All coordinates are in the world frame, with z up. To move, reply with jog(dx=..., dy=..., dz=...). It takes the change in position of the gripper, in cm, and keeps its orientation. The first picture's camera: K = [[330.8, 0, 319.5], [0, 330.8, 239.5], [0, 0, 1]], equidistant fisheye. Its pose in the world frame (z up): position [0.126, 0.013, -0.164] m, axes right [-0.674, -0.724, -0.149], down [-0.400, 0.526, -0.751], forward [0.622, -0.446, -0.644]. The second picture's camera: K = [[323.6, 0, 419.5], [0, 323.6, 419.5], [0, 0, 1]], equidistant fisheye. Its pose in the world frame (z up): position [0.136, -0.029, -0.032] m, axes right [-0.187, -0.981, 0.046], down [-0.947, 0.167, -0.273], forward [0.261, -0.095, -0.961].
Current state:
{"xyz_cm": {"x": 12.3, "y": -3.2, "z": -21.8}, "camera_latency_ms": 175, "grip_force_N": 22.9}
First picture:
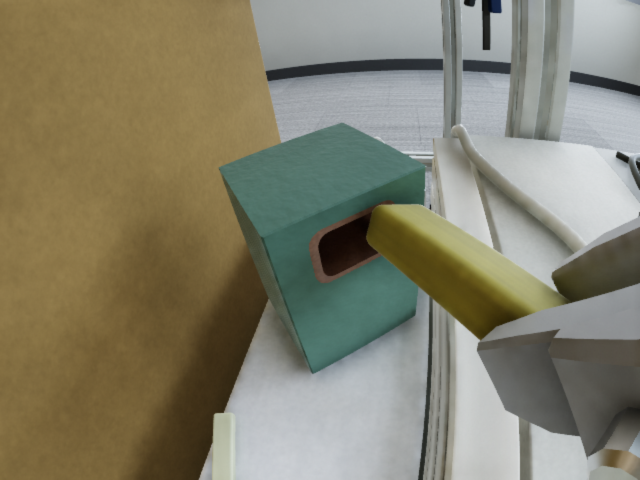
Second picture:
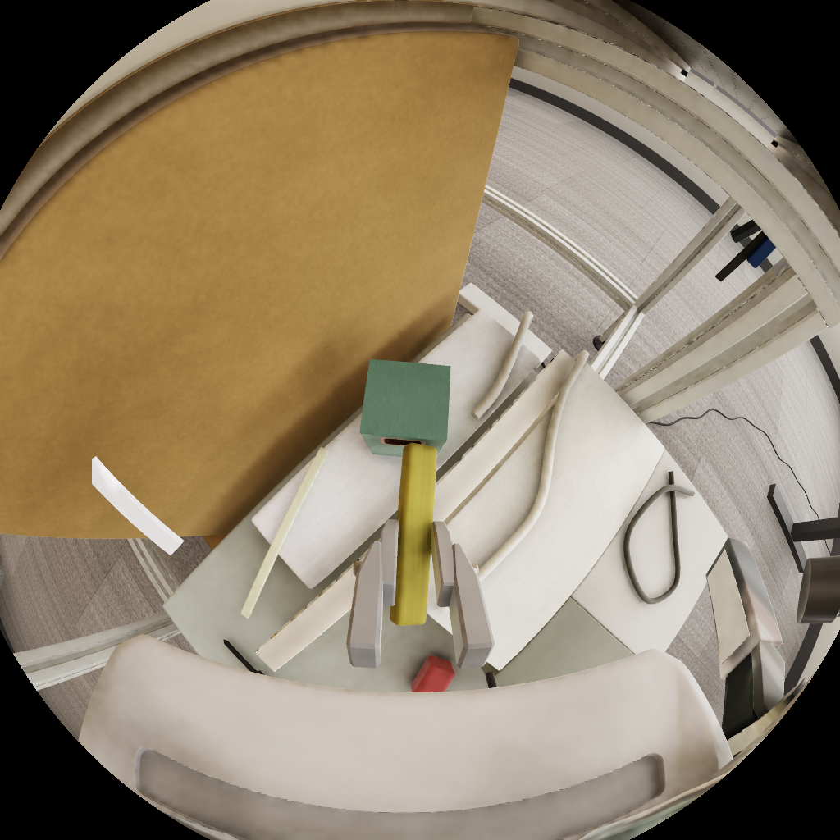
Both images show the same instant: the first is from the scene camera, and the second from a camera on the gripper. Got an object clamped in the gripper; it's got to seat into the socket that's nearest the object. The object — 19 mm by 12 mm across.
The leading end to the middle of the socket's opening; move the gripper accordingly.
jog(dx=0.5, dy=1.0, dz=-0.4)

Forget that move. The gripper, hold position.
jog(dx=0.0, dy=0.0, dz=0.0)
